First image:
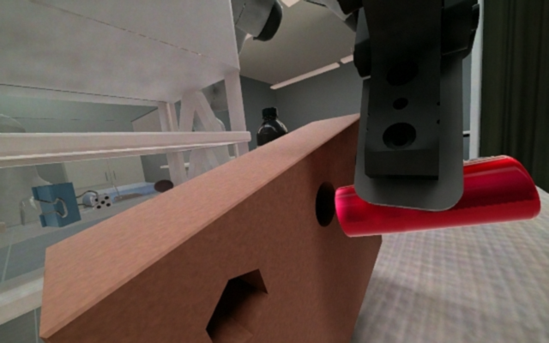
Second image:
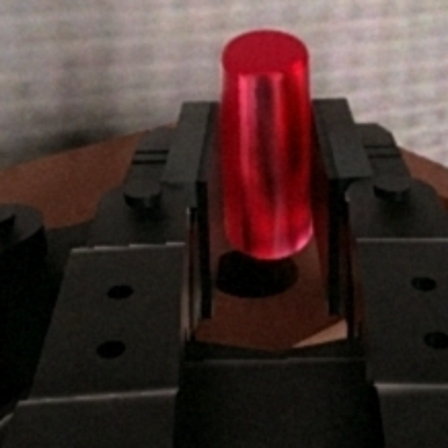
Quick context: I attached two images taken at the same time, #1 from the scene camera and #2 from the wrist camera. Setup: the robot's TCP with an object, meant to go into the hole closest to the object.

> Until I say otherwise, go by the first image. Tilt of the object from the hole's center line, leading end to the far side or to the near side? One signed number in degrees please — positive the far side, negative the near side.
-2
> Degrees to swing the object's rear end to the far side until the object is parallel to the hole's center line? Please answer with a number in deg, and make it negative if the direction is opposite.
-2
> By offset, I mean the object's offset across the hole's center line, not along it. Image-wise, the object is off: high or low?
Low
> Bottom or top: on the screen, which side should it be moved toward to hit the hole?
top
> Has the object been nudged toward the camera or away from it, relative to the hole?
Toward it
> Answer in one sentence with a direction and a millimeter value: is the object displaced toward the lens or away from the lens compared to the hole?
It is displaced 3 mm toward the lens.
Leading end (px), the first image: x=344, y=211
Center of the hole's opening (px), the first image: x=326, y=203
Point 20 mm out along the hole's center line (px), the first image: x=383, y=210
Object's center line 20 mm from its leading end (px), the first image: x=412, y=201
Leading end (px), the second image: x=268, y=226
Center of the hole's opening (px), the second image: x=253, y=271
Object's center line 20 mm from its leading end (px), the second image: x=267, y=146
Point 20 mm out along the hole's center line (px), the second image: x=252, y=177
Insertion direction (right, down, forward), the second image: [0.00, 0.97, 0.25]
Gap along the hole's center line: 9 mm
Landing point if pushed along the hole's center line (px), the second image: x=268, y=266
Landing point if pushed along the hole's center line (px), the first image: x=322, y=208
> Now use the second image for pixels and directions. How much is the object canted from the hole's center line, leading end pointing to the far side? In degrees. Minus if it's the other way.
16
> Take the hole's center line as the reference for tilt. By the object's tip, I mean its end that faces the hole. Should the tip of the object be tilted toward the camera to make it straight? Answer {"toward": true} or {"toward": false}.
{"toward": true}
